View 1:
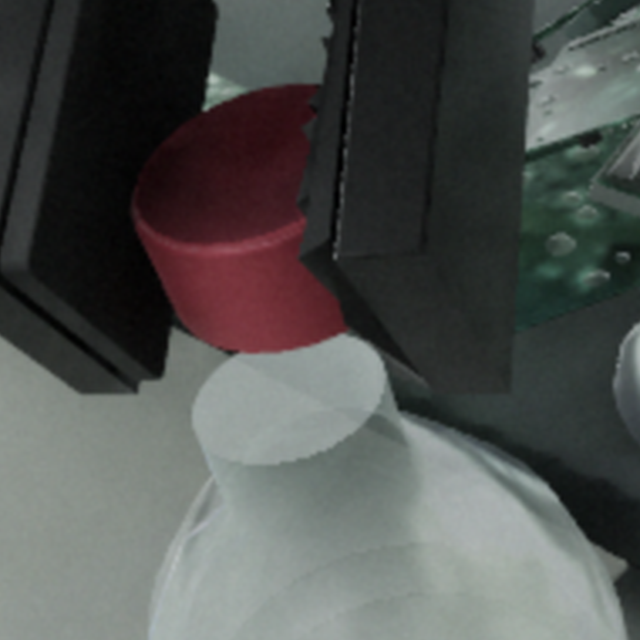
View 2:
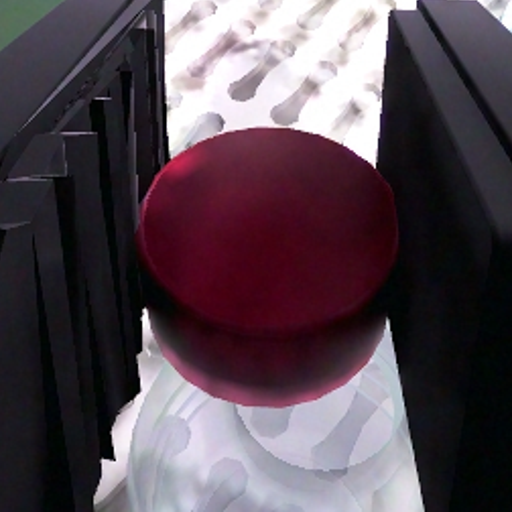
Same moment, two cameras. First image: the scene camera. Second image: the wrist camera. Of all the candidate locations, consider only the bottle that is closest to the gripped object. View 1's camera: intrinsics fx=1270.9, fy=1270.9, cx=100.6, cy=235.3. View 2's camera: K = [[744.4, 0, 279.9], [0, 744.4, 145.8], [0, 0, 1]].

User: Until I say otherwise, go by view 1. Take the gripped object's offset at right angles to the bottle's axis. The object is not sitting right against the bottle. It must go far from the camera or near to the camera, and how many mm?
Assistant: Far from the camera, by 4.7 mm.
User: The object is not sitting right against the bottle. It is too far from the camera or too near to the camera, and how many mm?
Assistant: Too near to the camera, by 4.7 mm.
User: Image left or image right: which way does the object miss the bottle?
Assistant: Image right
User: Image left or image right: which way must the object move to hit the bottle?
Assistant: Image left
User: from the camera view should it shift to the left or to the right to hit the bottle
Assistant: to the left
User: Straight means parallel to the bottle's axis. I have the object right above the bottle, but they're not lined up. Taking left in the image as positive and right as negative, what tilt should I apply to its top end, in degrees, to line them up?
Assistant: -3°
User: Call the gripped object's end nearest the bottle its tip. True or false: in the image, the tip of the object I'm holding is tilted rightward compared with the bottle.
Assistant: True
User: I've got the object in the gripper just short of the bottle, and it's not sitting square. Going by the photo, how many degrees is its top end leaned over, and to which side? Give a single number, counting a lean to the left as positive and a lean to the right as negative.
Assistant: 3°
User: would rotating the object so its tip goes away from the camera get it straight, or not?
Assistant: no
